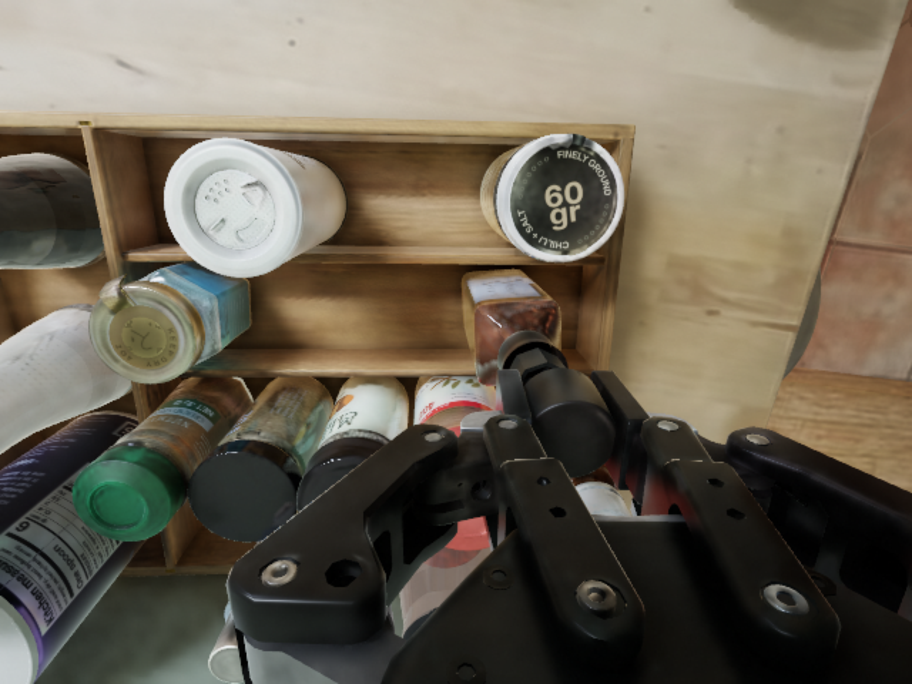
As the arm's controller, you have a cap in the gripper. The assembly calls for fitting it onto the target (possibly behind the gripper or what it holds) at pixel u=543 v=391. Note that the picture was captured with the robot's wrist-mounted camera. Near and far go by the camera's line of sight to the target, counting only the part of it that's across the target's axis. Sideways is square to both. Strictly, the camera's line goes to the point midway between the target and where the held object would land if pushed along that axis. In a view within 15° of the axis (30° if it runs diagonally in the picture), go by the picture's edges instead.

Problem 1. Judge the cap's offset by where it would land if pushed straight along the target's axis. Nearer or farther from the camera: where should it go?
farther

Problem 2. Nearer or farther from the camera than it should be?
nearer

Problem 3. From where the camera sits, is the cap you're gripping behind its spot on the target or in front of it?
In front

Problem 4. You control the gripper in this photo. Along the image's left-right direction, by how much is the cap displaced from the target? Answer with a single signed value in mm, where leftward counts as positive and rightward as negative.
-2 mm

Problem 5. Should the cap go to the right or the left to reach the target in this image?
The left

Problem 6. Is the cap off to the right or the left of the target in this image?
The right

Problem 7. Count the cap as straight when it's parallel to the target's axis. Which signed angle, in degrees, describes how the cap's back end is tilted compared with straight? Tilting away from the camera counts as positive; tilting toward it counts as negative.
+5.2°

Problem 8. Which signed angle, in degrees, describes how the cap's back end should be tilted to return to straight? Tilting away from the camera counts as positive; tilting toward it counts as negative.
-5.2°

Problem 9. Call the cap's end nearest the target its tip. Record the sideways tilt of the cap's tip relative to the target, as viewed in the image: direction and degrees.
Right, 6.8°

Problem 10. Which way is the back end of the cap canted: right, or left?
It's canted left.
